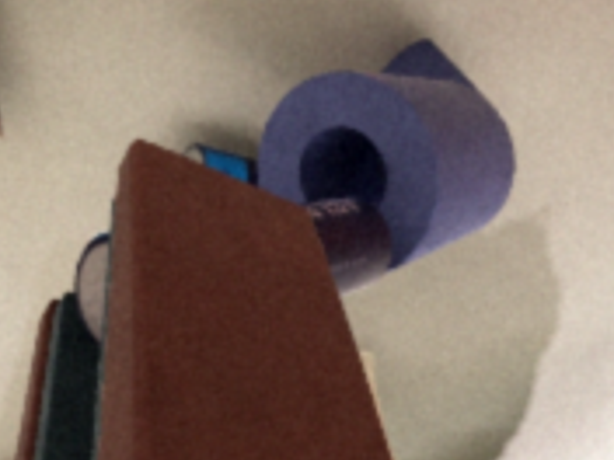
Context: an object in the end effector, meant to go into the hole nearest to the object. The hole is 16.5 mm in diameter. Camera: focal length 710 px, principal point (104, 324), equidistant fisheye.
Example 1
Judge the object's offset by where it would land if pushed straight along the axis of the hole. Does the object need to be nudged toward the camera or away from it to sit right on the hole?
Away from it
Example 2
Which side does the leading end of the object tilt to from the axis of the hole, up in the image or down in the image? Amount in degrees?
down, 3 degrees
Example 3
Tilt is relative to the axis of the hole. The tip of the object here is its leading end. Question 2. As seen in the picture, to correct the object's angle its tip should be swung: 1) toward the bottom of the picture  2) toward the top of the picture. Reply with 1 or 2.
2
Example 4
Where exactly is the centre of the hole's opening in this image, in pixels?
(341, 176)
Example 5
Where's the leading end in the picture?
(353, 243)
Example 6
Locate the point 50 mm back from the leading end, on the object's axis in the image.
(104, 301)
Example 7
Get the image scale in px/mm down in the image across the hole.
6.1
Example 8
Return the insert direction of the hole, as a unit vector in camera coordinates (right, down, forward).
[0.73, -0.25, 0.64]
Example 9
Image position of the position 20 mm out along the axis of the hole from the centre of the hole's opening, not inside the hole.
(274, 189)
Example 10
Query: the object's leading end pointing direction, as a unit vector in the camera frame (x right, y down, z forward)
[0.76, -0.20, 0.62]
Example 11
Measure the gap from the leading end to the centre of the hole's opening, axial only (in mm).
7.3 mm
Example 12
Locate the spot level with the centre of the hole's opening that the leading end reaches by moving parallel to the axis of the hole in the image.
(374, 236)
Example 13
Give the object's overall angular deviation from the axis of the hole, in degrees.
3 degrees
